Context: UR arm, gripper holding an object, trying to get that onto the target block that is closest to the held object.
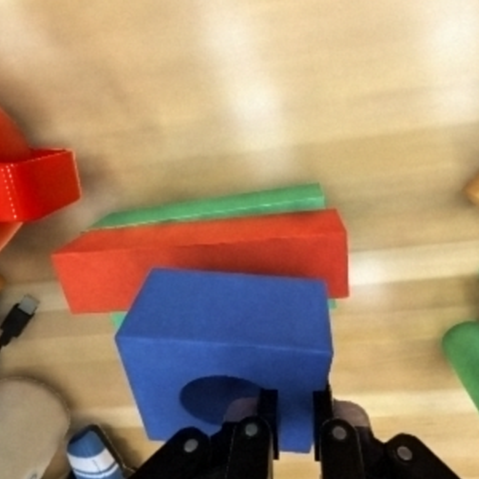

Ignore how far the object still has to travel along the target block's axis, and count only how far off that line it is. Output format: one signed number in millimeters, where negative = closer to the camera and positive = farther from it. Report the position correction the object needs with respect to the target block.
-12.9
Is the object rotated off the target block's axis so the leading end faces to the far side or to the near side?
near side
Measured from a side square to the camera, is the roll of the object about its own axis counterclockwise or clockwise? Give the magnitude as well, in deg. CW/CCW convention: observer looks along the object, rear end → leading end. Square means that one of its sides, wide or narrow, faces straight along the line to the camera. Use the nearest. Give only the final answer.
counterclockwise, 6.4°
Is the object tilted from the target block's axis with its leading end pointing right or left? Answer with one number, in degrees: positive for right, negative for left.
-4.5
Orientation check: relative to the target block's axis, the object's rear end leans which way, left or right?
right
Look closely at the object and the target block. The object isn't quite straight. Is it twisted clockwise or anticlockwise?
clockwise
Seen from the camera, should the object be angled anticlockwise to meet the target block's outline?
Yes
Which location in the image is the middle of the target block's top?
[198, 277]
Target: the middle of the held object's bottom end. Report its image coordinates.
[238, 329]
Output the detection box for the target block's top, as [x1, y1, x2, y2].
[48, 231, 350, 317]
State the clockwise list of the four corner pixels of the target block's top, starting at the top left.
[48, 255], [347, 231], [350, 300], [70, 317]
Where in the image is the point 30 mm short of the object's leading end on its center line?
[229, 388]
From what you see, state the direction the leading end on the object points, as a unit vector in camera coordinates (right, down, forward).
[0.06, -0.55, 0.83]
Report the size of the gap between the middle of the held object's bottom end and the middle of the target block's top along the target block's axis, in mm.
11.3 mm
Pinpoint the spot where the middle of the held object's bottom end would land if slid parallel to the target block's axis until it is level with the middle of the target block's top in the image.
[242, 315]
